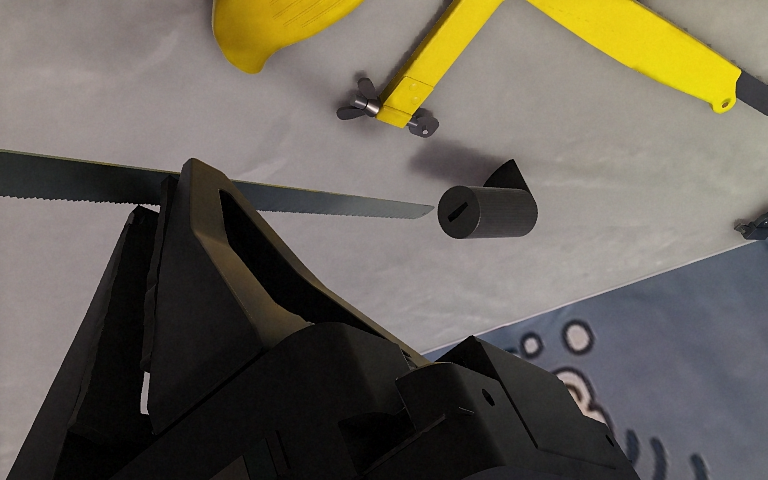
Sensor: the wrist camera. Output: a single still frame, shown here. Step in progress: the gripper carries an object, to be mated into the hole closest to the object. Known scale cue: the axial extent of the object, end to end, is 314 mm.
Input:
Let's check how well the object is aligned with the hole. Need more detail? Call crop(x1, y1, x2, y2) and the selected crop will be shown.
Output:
crop(350, 140, 510, 300)
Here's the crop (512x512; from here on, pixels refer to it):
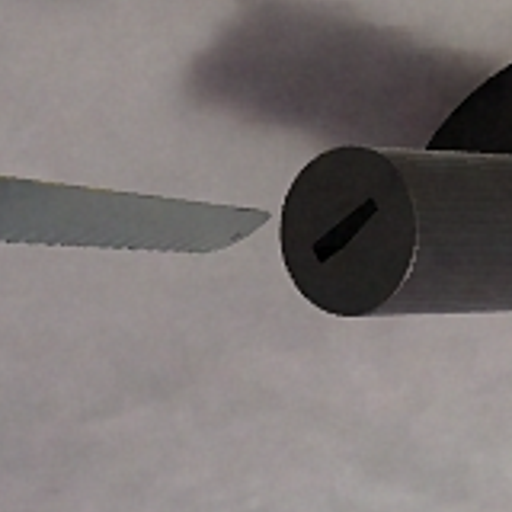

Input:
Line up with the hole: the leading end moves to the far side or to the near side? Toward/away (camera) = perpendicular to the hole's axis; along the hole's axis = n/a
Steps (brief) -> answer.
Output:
Leading end at [247, 233], hole at [346, 231]
Gap along the axis ≈ 29.0 mm
Pushed straight in, it lands at [360, 235]
Its miss has a component of 14.1 px to the near side
Scale that way ≈ 4.96 px/mm
Offset = 14.1 / 4.96 = 2.8 mm
Final answer: Far side

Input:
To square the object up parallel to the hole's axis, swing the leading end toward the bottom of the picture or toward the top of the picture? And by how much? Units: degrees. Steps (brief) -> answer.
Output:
Leading end at [247, 233]
50 mm back along its center line: [139, 223]
If it were straight, that would be at [19, 231]
The difference has a component of 8.6 px toward the top of the picture
At about 7.38 px/mm, that's 8.6 / 7.38 = 1.2 mm
Its tail end leans asin(1.2 / 50) = 1° that way, so its leading end points toward the bottom of the picture
Final answer: Up, 1°

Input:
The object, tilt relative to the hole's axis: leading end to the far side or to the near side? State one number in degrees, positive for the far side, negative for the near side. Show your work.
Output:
If it were straight, the object would be seen about 39° from end-on
It's seen about 17° from end-on
Its tail end leans 39 - 17 = 22° to the near side, so its leading end points to the far side
Final answer: 22
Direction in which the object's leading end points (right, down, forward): [0.35, -0.01, 0.94]
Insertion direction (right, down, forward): [0.67, -0.02, 0.74]
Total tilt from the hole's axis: 22°
